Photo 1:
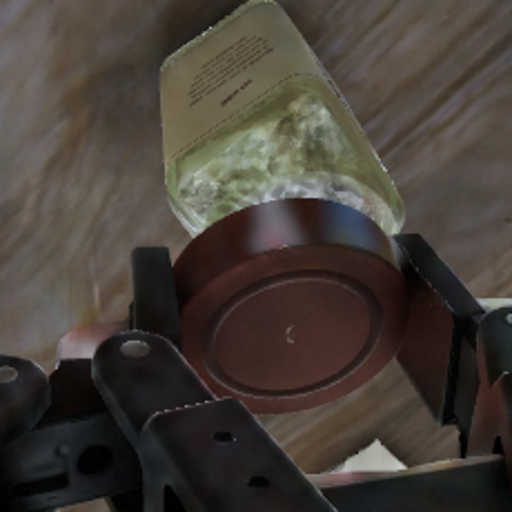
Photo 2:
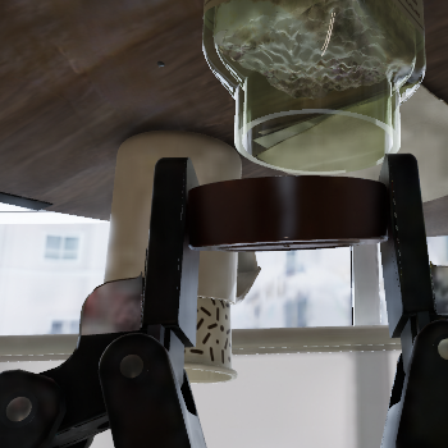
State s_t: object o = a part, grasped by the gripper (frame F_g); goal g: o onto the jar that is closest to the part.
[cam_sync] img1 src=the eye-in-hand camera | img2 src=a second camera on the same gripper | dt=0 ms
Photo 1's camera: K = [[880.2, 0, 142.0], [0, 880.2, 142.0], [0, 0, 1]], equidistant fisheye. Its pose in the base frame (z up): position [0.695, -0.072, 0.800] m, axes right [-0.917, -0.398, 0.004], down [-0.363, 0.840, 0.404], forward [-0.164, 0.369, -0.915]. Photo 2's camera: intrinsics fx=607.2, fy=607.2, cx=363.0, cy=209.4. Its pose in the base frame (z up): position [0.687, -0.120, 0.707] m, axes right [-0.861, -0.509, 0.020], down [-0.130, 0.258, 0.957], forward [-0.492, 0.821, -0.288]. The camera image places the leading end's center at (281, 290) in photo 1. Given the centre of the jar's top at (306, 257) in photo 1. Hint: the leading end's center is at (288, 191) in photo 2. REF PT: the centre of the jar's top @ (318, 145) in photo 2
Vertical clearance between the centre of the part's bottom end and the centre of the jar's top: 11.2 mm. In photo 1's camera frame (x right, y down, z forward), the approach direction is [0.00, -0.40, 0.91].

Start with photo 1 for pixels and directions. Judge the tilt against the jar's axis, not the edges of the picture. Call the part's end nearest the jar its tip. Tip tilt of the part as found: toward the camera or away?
As found, the tip is tilted 11° toward the camera.
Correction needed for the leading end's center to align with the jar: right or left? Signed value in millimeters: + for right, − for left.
6
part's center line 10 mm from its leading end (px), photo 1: (290, 329)
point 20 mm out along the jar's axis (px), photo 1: (324, 315)
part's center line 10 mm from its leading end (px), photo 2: (290, 235)
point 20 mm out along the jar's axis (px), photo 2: (318, 228)
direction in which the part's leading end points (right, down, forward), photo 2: [-0.05, -0.99, 0.10]
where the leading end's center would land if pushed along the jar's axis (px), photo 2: (289, 145)
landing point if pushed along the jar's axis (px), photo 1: (273, 260)
